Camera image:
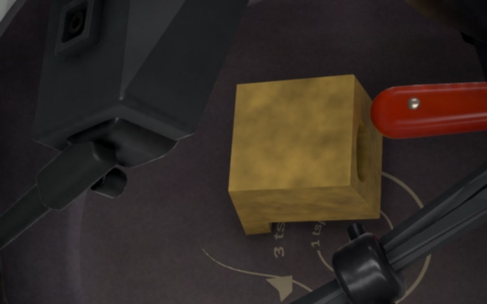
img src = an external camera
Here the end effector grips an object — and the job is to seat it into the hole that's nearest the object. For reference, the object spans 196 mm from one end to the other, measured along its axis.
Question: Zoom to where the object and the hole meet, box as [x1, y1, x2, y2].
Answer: [257, 0, 487, 230]
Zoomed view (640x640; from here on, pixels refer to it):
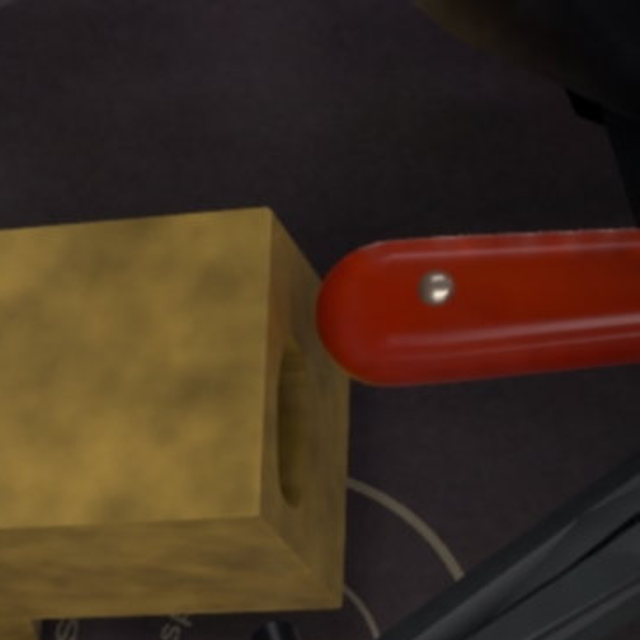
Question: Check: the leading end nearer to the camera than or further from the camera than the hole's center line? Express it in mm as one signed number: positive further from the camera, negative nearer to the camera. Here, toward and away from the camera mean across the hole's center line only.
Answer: 6
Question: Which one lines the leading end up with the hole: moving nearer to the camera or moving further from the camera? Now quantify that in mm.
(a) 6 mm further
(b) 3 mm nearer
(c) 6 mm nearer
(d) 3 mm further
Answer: c
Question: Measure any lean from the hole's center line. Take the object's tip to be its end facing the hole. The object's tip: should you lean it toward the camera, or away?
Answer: away
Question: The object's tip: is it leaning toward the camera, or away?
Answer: toward
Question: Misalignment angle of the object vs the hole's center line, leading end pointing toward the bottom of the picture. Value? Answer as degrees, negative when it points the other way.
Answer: 0
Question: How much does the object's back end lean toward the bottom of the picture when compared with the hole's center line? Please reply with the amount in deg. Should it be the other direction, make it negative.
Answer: 0
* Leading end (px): [316, 319]
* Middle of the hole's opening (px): [291, 421]
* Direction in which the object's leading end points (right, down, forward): [-0.94, 0.06, 0.34]
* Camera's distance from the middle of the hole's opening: 39.2 cm
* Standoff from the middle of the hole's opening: 3 mm
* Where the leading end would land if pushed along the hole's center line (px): [296, 320]
